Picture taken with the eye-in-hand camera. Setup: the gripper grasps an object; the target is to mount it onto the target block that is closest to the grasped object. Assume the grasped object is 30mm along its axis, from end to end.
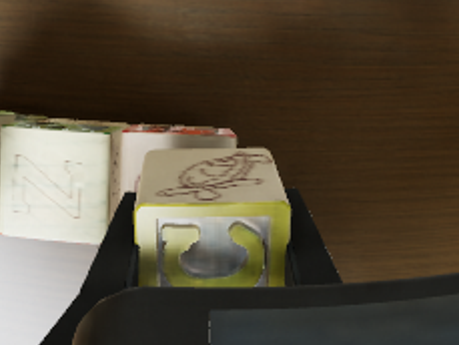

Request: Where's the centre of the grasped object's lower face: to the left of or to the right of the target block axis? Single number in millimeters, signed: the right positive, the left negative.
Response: 7.6
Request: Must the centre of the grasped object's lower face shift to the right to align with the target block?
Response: No
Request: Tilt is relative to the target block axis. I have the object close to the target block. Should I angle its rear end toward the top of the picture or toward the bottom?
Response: Top
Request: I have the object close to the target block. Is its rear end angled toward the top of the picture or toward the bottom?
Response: Bottom
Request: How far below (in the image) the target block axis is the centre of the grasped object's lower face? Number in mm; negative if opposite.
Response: 2.0
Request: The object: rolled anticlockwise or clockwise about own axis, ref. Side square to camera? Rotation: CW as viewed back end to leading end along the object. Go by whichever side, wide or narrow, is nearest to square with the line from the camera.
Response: Clockwise
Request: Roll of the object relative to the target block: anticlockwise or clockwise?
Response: Anticlockwise
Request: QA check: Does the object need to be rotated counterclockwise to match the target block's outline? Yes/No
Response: No
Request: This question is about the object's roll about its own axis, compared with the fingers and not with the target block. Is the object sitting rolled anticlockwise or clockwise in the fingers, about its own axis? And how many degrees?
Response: 1 degree anticlockwise
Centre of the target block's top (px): [176, 191]
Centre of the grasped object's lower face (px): [207, 205]
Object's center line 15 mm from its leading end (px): [209, 234]
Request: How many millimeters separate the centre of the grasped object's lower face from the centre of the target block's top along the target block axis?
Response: Unclear when looking along the axis: probably 3 to 20 mm. A side view would settle it.
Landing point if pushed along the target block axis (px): [206, 198]
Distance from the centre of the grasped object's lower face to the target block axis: 7.9 mm
